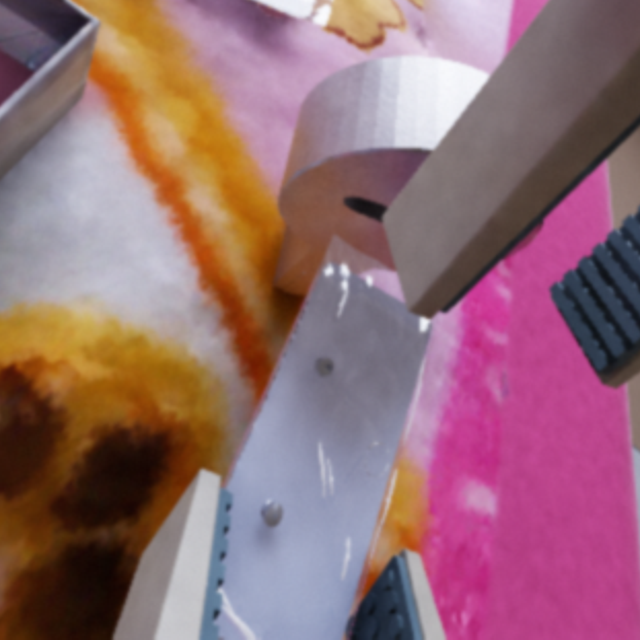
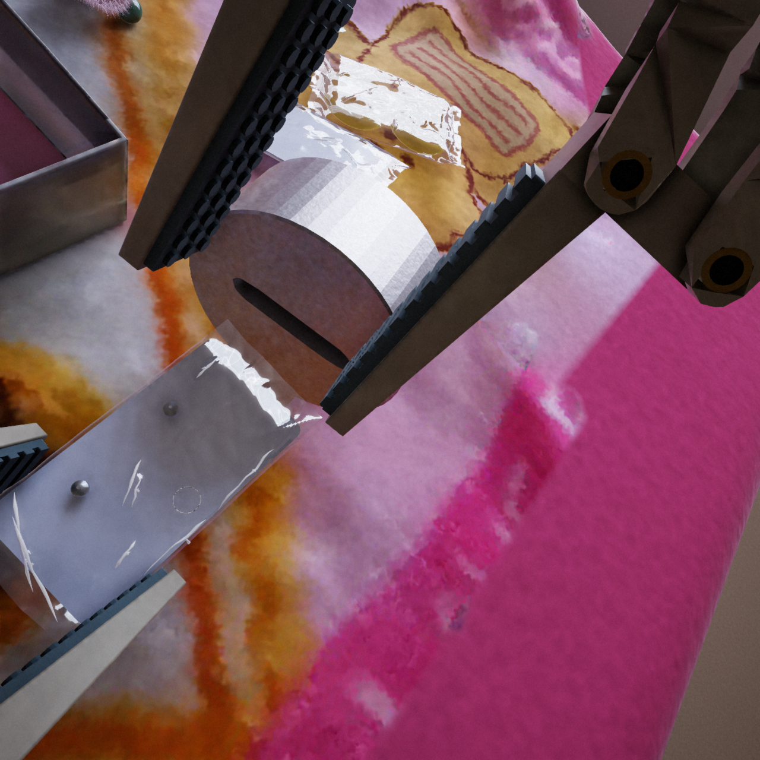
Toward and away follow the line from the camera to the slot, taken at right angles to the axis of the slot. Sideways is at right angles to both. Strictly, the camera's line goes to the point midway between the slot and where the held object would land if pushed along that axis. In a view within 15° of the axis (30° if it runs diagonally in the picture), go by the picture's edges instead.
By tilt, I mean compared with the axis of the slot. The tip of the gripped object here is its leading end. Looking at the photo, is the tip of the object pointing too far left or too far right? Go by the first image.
It's pointing too far right.

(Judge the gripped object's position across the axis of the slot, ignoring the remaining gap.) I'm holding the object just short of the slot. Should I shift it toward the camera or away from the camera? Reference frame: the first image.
I should shift it toward the camera.

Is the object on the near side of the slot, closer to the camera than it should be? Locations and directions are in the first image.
No

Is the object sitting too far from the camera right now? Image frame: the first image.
Yes

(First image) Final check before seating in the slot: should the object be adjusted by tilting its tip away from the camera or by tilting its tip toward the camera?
It should be adjusted by tilting its tip 3° away from the camera.

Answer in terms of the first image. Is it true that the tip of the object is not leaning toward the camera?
No

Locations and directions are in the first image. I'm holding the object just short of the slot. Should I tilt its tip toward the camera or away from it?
Away from the camera.

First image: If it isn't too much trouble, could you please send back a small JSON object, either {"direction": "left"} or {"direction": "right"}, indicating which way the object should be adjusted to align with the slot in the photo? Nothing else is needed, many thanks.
{"direction": "right"}

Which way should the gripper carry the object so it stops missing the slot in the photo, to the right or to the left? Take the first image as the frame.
It should carry it to the right.

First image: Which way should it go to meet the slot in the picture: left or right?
Right
